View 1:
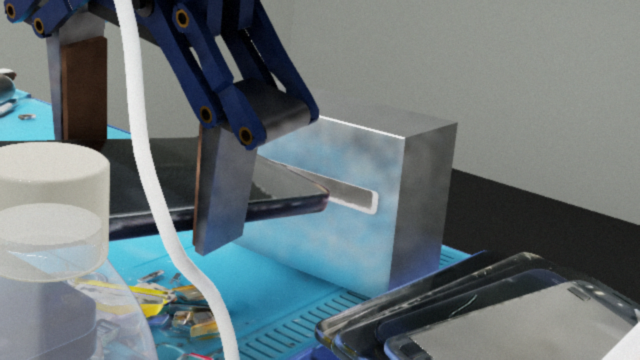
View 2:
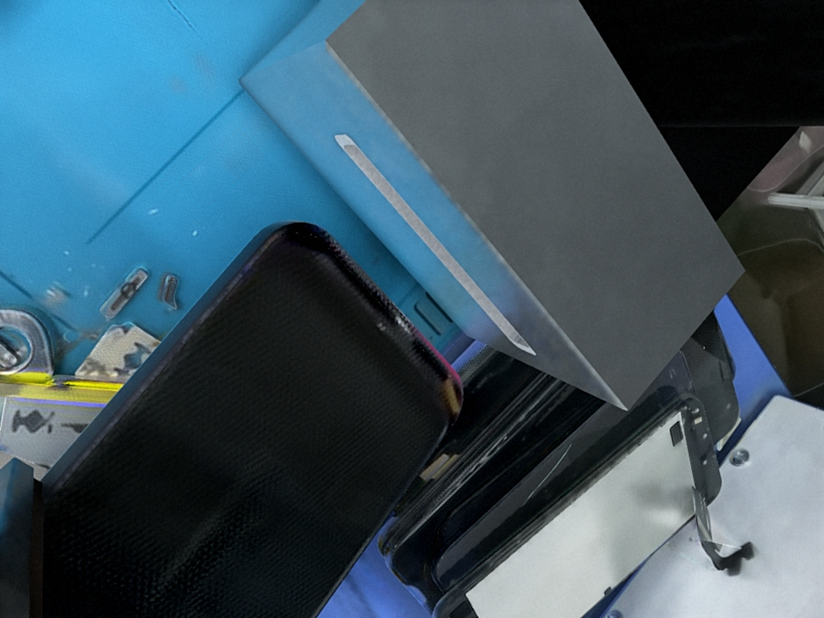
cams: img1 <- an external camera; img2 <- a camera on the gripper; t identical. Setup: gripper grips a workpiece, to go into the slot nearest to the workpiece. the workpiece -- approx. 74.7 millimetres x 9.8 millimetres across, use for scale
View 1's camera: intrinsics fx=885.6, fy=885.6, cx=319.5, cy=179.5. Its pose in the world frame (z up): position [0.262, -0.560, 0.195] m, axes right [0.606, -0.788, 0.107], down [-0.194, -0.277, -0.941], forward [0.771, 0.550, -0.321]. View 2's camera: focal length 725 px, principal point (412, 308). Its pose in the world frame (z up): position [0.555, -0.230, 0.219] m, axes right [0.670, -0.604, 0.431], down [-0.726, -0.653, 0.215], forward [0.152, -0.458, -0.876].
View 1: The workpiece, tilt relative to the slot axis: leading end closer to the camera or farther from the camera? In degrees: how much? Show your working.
If it were straight, the workpiece would be seen about 42° from end-on
It's seen about 38° from end-on
Its back end leans 42 - 38 = 4° closer to the camera, so its leading end points farther from the camera
So: 4° farther
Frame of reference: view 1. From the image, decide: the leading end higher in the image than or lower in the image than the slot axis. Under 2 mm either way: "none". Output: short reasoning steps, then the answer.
Leading end at (277, 172), slot at (309, 182)
Gap along the axis ≈ 20.7 mm
Pushed straight in, it lands at (304, 165)
Its miss has a component of 18.6 px up in the image
Scale that way ≈ 2.0 px/mm
Offset = 18.6 / 2.0 = 9.3 mm
So: Higher
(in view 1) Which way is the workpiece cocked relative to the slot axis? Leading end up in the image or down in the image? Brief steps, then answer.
Leading end at (277, 172)
50 mm back along its center line: (207, 177)
If it were straight, that would be at (204, 194)
The difference has a component of 14.6 px up in the image
At about 2.29 px/mm, that's 14.6 / 2.29 = 6.4 mm
Its back end leans asin(6.4 / 50) = 7° that way, so its leading end points down in the image
So: Down
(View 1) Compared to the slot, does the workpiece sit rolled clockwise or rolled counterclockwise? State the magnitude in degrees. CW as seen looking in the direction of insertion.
8° clockwise
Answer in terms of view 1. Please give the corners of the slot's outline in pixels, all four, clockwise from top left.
(253, 155), (373, 191), (370, 213), (252, 174)
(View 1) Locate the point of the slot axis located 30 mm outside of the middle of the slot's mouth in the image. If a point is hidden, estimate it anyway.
(270, 195)
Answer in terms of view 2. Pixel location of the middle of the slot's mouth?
(441, 253)
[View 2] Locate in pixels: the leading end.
(391, 305)
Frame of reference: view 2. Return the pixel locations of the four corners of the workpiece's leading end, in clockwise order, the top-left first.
(302, 216), (322, 219), (467, 382), (445, 373)
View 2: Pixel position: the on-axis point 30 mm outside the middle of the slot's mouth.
(364, 335)
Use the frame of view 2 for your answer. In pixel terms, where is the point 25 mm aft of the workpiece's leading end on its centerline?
(328, 385)
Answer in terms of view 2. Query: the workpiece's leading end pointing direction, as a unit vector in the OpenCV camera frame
[0.59, -0.76, 0.28]
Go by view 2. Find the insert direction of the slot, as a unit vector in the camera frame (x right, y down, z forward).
[0.67, -0.73, 0.15]
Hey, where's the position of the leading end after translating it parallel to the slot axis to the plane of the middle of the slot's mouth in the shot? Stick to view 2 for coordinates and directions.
(446, 246)
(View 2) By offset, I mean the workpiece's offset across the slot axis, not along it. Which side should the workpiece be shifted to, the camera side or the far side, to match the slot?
The far side, 9.3 mm.
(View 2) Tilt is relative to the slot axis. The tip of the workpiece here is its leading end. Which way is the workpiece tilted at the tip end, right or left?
Left
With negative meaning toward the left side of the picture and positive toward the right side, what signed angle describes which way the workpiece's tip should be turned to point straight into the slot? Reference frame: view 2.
+5°
